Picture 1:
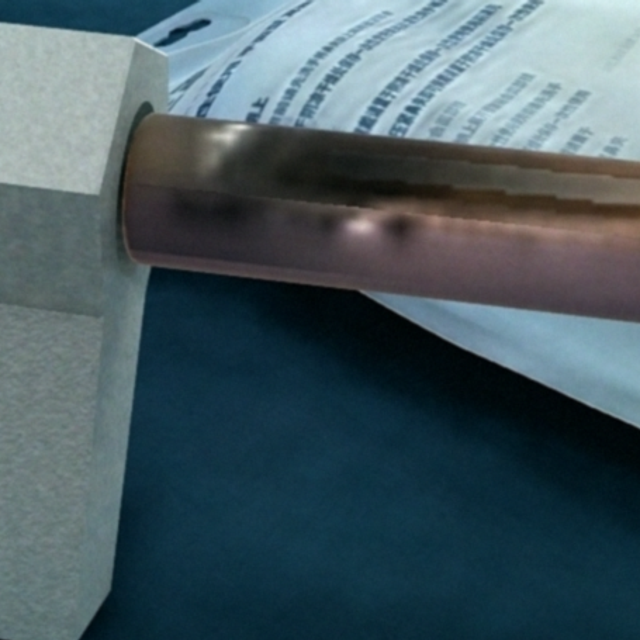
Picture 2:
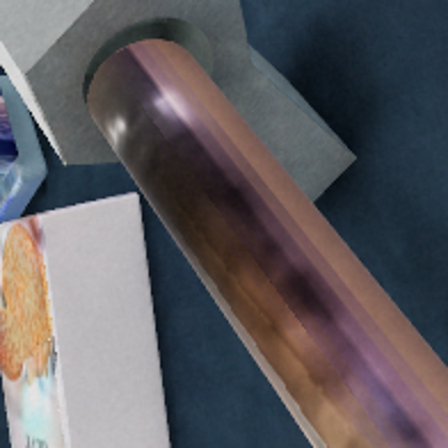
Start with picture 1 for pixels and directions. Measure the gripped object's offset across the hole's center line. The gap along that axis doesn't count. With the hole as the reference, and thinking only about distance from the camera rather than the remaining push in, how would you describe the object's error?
Closer to the camera than the target
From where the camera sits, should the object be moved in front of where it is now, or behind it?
behind
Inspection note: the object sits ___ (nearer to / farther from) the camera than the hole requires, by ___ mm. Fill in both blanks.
Nearer to, 2.5 mm
